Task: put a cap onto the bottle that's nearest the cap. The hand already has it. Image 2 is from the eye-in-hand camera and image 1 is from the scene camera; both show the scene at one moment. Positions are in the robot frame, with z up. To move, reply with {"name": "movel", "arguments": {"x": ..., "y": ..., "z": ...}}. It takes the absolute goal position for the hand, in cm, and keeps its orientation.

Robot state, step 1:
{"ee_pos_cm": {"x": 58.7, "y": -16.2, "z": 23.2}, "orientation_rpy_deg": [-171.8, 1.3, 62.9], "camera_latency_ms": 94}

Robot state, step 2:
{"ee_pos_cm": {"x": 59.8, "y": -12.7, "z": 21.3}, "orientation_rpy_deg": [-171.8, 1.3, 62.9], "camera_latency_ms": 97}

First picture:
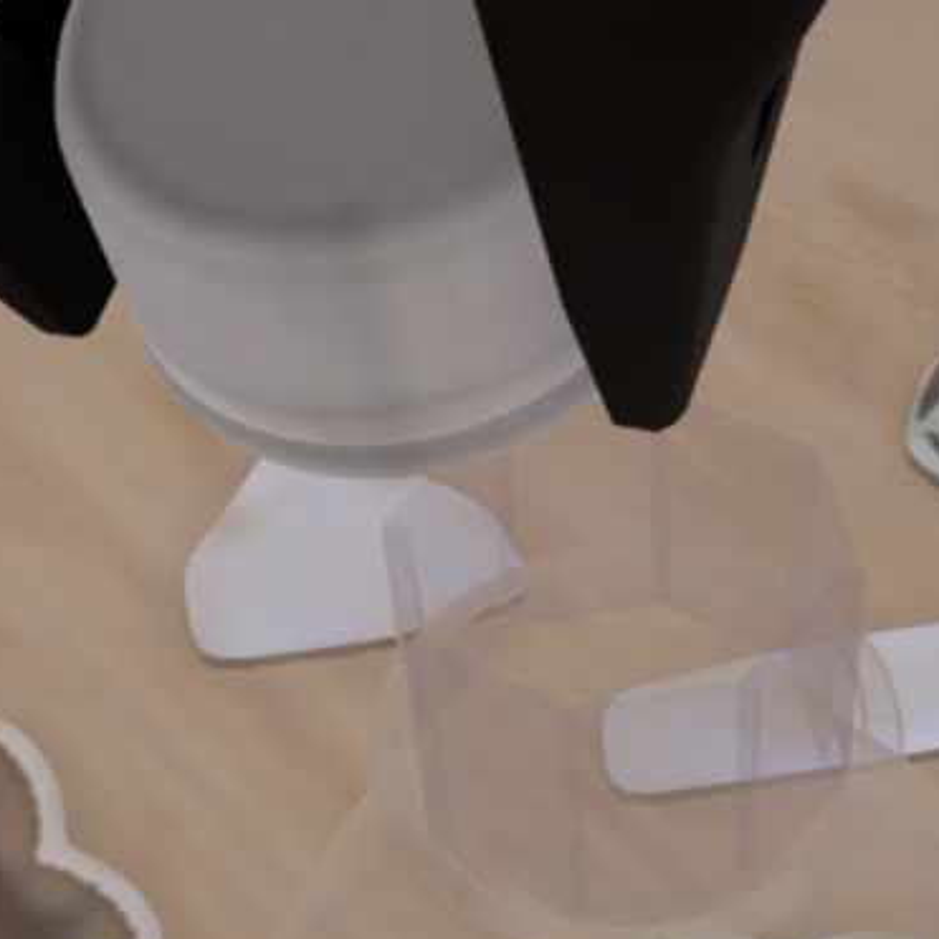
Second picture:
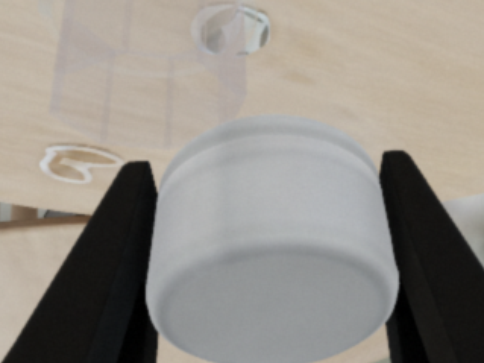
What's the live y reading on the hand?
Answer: -12.7
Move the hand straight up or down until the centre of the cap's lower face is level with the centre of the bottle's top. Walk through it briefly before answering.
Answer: Now at {"x": 59.8, "y": -12.7, "z": 21.3}
Move by {"x": 0.0, "y": 0.0, "z": -0.6}
x: 59.8 + 0.0 = 59.8
y: -12.7 + 0.0 = -12.7
z: 21.3 - 0.6 = 20.7
=> {"name": "movel", "arguments": {"x": 59.8, "y": -12.7, "z": 20.7}}
